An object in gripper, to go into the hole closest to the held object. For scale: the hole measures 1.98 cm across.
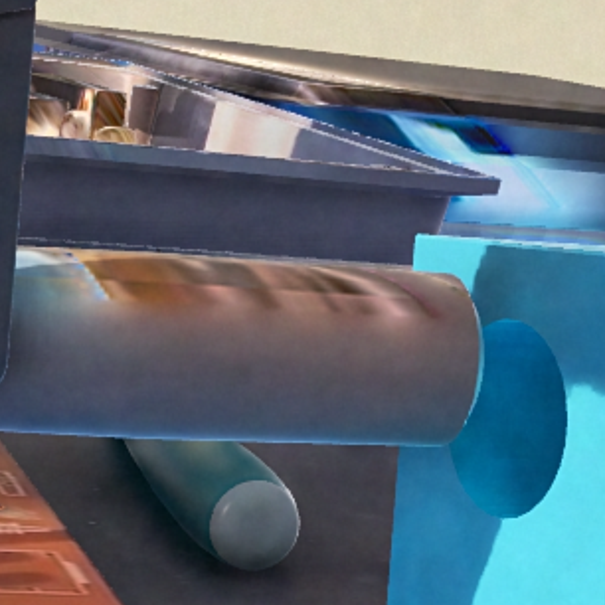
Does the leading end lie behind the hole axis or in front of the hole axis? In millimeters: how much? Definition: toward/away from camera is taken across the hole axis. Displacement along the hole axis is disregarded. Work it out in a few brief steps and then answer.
Leading end at (456, 360), hole at (504, 418)
Gap along the axis ≈ 4.7 mm
Pushed straight in, it lands at (495, 361)
Its miss has a component of 10.4 px away from the viewer
Scale that way ≈ 6.0 px/mm
Offset = 10.4 / 6.0 = 1.7 mm
Answer: 1.7 mm behind

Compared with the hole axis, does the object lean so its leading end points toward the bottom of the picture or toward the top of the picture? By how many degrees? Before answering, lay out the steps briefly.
Leading end at (456, 360)
30 mm back along its center line: (165, 346)
If it were straight, that would be at (189, 353)
The difference has a component of 8.1 px toward the top of the picture
At about 10.74 px/mm, that's 8.1 / 10.74 = 0.8 mm
Its rear end leans asin(0.8 / 30) = 2° that way, so its leading end points toward the bottom of the picture
Answer: 2 deg down

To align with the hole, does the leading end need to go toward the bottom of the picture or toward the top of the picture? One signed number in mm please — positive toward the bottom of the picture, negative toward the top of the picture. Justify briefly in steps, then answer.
Leading end at (456, 360), hole at (504, 418)
Gap along the axis ≈ 4.7 mm
Pushed straight in, it lands at (495, 361)
Its miss has a component of 57.5 px toward the top of the picture
Scale that way ≈ 10.0 px/mm
Offset = 57.5 / 10.0 = 5.8 mm
Answer: +5.8

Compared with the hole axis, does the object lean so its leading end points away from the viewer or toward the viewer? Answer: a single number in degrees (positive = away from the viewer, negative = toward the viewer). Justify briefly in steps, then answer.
Leading end at (456, 360)
30 mm back along its center line: (165, 346)
If it were straight, that would be at (189, 353)
The difference has a component of 30.4 px away from the viewer
At about 5.01 px/mm, that's 30.4 / 5.01 = 6.1 mm
Its rear end leans asin(6.1 / 30) = 12° that way, so its leading end points toward the viewer
Answer: -12

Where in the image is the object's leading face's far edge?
(422, 361)

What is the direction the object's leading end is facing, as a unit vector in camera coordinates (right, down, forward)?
[0.94, 0.04, 0.33]
